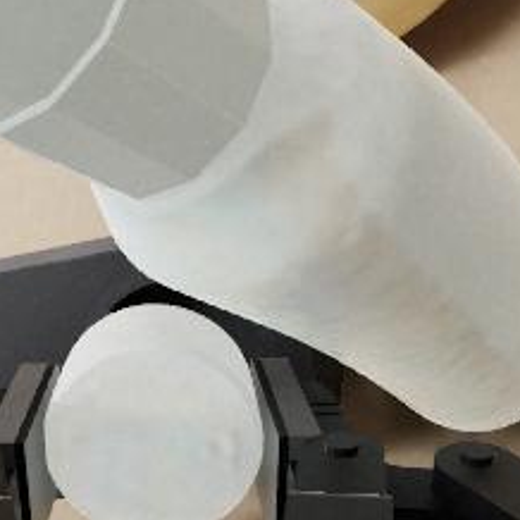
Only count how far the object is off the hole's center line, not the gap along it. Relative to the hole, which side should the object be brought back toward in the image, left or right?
Right
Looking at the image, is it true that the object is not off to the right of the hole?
Yes
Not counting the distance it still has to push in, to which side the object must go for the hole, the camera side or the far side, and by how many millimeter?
To the far side, 2 mm.
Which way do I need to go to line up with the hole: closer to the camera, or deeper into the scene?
Deeper into the scene.
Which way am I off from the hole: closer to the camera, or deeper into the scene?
Closer to the camera.
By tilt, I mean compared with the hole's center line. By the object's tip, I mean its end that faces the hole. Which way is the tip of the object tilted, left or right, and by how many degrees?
Left, 6 degrees
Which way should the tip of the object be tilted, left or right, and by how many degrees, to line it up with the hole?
Right, 6 degrees
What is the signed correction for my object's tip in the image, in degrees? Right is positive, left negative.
6°
